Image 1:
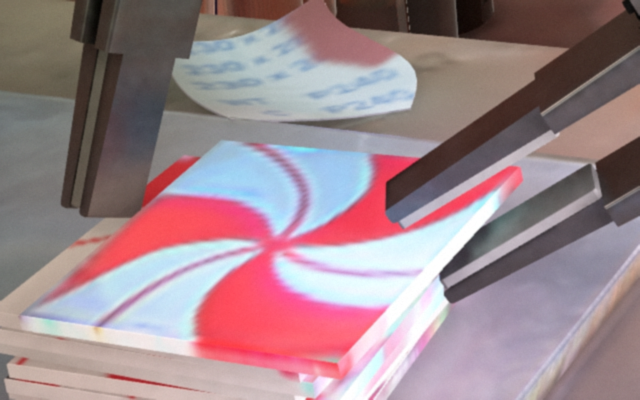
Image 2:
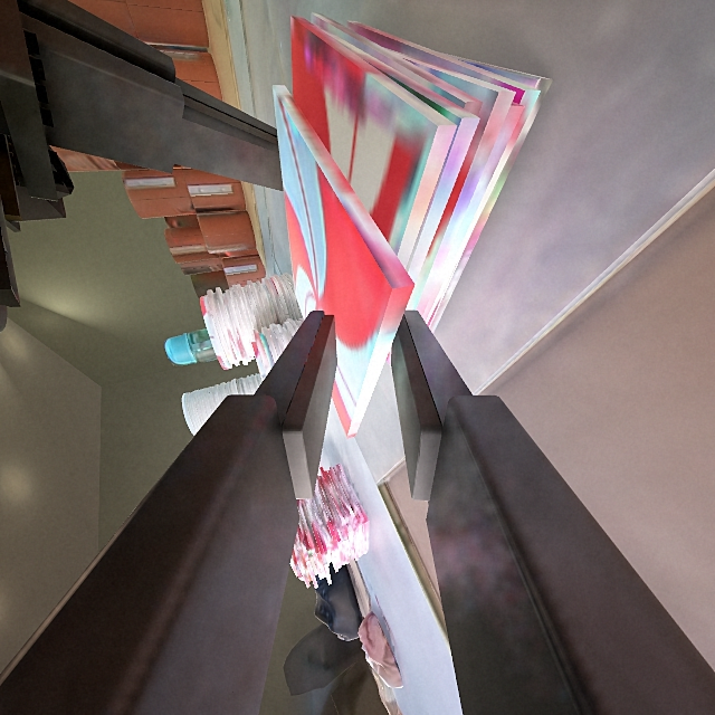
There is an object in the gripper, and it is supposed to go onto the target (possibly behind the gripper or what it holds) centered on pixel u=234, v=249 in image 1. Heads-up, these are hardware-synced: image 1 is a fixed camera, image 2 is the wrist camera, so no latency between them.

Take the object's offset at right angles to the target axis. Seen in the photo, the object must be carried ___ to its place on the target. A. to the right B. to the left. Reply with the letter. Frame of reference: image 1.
B

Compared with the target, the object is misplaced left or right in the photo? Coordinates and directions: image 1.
Right

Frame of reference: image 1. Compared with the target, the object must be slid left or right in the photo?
Left

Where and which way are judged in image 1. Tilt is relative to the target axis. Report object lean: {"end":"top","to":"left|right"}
{"end":"top","to":"left"}

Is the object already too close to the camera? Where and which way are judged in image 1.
Yes

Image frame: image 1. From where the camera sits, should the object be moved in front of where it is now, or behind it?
behind

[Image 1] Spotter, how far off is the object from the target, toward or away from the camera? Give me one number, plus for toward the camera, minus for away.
+26 mm
